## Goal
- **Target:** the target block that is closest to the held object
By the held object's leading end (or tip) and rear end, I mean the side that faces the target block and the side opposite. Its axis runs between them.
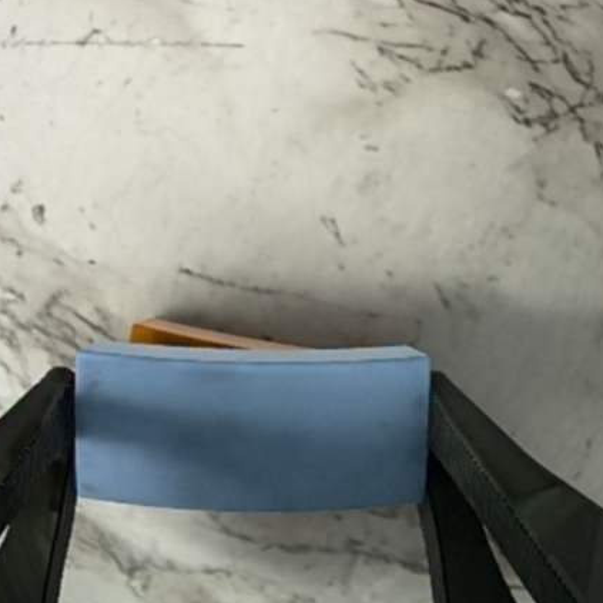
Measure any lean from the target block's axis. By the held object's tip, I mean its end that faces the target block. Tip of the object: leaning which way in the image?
Left
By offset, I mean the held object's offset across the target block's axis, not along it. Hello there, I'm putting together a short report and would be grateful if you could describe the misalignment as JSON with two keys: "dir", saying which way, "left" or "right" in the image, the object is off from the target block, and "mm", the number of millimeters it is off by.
{"dir": "left", "mm": 1}
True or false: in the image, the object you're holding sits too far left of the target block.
True
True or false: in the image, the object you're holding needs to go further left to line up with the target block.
False
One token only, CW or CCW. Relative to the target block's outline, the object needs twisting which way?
CW
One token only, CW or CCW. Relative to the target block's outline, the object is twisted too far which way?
CCW
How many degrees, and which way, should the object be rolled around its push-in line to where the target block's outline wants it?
9° clockwise.
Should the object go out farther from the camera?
Yes
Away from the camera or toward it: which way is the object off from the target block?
toward
